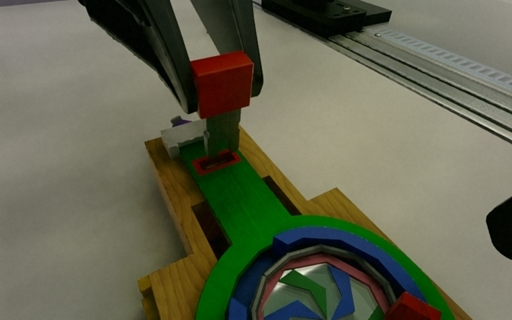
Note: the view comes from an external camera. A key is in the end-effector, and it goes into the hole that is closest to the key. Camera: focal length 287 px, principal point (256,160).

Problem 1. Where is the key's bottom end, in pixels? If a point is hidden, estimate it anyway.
(222,154)

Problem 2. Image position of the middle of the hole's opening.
(216,160)

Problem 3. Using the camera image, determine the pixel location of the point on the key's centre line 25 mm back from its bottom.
(221,117)

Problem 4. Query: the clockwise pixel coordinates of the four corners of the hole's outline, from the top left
(198,162), (229,151), (235,159), (202,170)

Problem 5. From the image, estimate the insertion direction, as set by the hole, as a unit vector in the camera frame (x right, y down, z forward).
[-0.02, 0.74, 0.67]

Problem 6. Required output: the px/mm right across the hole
2.0

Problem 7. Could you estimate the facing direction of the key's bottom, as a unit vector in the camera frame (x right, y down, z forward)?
[-0.09, 0.62, 0.78]

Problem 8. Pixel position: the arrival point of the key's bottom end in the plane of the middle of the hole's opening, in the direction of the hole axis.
(222,161)

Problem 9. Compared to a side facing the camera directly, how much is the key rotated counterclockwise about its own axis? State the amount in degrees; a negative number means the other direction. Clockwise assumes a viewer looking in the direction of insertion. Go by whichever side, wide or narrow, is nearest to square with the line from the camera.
23

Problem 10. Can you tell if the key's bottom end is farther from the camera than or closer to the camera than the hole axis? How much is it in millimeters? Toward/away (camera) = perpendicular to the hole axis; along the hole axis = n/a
1 mm closer

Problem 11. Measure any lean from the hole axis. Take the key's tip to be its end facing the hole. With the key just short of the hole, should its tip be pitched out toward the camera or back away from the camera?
Out toward the camera

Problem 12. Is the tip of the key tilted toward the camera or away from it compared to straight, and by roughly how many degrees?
Away from the camera, 10°

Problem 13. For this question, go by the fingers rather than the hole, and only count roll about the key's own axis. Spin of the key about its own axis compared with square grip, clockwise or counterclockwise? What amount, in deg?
0°

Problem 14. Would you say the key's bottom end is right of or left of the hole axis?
right

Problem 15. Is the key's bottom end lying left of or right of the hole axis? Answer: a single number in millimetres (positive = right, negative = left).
3

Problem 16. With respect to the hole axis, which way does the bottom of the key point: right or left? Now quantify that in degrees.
2° left

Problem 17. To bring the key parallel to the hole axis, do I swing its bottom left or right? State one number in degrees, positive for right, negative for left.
2
